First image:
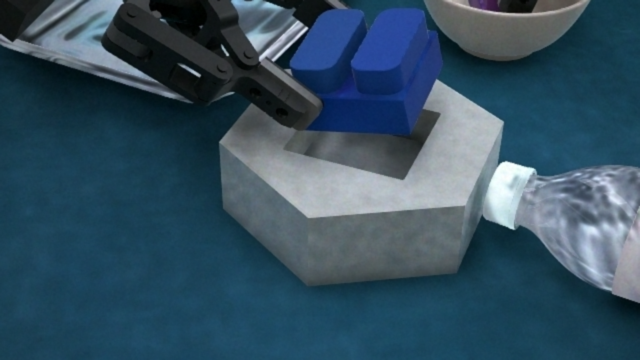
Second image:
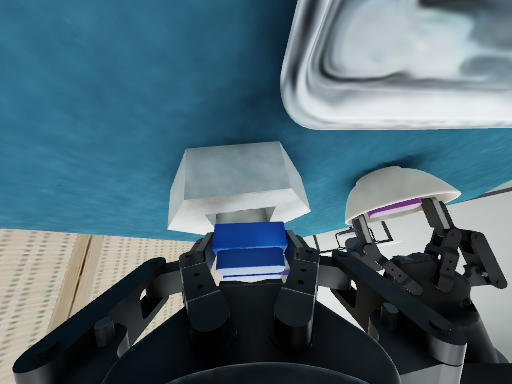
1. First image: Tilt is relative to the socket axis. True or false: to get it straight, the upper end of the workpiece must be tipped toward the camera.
False

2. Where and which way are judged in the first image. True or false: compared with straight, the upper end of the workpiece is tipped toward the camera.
True

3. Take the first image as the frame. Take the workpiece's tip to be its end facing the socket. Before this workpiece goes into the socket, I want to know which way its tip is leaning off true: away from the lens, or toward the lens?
Away from the lens

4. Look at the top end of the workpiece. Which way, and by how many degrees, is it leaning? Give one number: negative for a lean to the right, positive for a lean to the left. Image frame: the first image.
+13°

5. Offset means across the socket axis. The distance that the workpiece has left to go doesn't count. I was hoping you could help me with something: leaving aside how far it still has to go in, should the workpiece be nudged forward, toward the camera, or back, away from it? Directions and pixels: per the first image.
forward

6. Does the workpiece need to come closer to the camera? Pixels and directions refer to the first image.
Yes.

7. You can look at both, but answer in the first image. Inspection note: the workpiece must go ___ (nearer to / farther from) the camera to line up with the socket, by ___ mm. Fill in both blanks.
Nearer to, 5.8 mm

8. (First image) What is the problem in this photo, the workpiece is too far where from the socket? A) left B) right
B

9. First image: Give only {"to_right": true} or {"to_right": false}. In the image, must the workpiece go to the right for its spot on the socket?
{"to_right": false}
